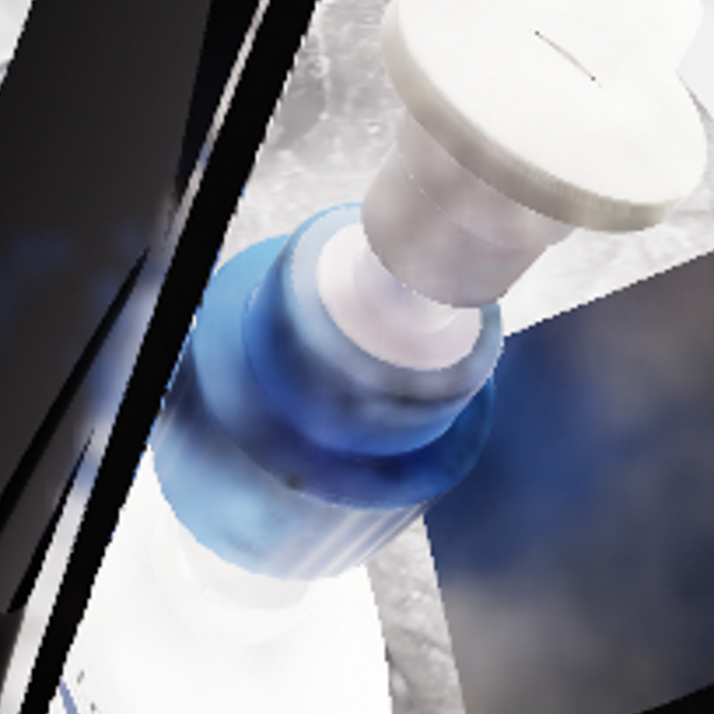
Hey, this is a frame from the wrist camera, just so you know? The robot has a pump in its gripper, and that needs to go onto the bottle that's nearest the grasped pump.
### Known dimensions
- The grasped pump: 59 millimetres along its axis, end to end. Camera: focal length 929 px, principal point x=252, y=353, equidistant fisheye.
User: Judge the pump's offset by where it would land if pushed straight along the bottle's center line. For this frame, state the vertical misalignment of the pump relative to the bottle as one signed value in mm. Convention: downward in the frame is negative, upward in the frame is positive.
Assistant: -3 mm

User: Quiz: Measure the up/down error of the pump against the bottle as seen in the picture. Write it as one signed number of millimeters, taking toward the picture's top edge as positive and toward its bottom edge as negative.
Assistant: -3 mm

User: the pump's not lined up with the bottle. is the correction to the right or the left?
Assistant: to the right
